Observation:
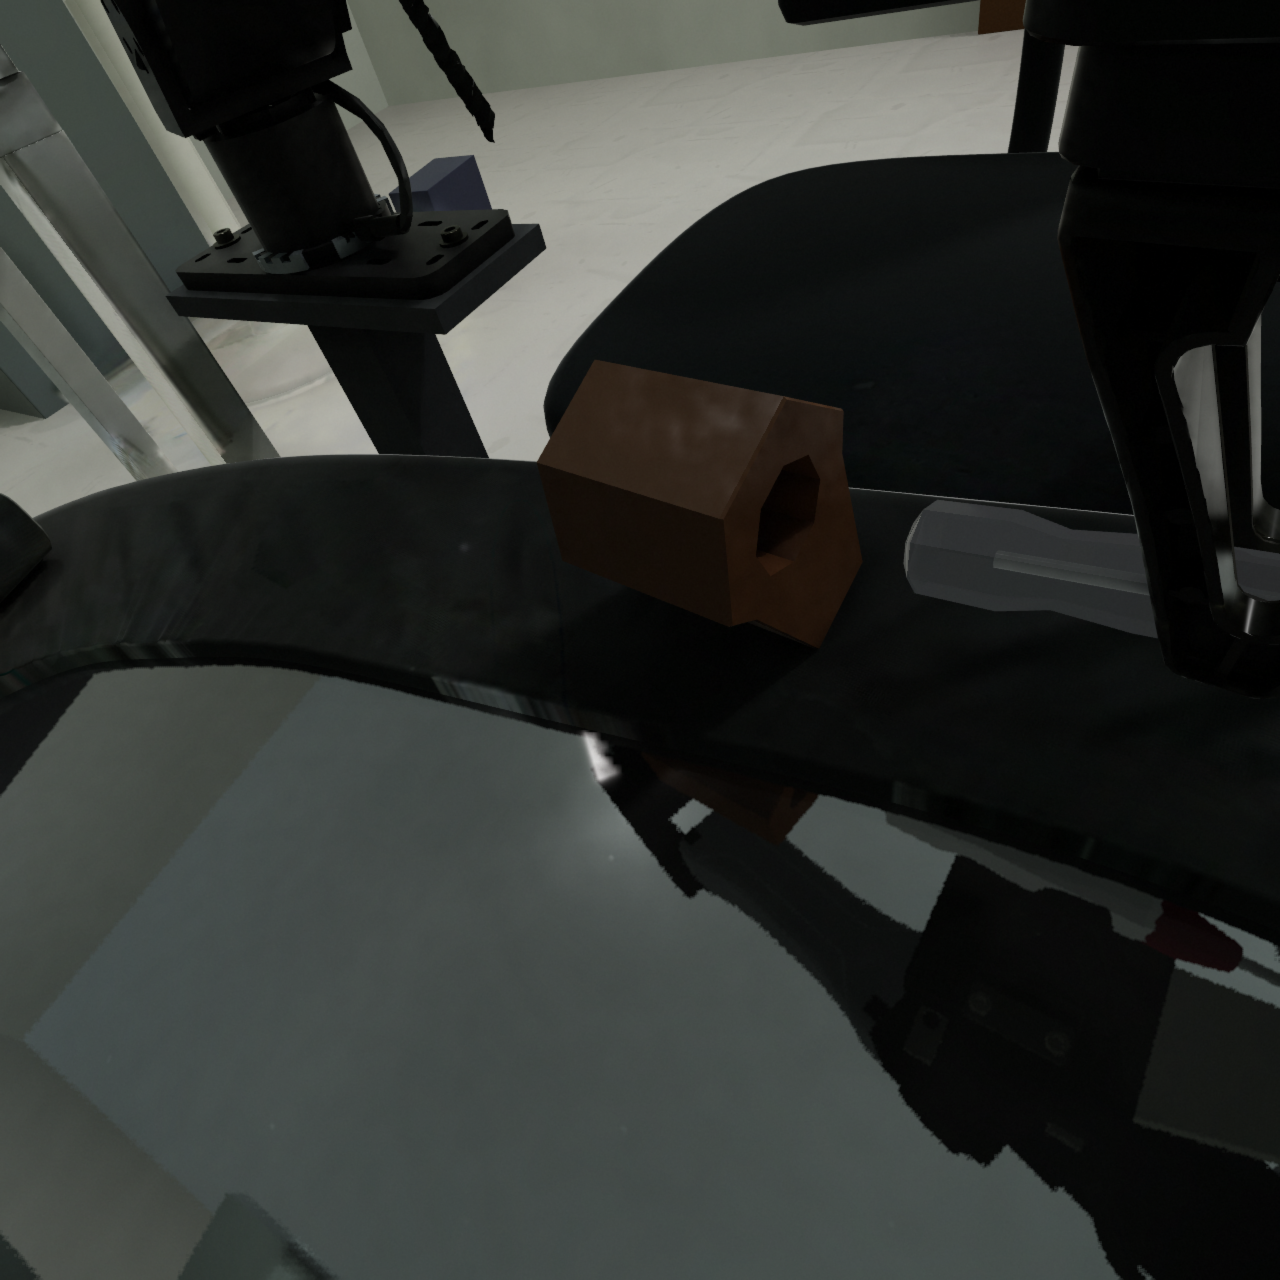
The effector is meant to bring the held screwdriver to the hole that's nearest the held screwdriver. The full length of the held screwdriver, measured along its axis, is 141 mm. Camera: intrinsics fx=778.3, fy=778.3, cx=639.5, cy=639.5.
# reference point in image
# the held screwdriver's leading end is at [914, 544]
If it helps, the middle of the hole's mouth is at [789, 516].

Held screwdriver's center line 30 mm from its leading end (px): [1102, 577]
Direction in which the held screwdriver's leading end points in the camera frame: [-0.77, -0.24, 0.59]
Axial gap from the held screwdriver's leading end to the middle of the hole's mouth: 0.023 m
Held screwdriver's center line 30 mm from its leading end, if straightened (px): [1096, 596]
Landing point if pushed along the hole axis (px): [803, 513]

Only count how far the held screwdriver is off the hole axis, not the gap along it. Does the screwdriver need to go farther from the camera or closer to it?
Closer to the camera, by 6 mm.

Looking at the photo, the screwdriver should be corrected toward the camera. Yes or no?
Yes

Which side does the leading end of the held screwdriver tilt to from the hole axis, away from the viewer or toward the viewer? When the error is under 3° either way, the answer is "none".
none

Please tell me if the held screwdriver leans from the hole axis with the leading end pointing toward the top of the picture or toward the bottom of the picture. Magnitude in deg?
Down, 6°

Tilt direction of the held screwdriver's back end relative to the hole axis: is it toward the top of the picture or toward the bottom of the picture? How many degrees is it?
Up, 6°
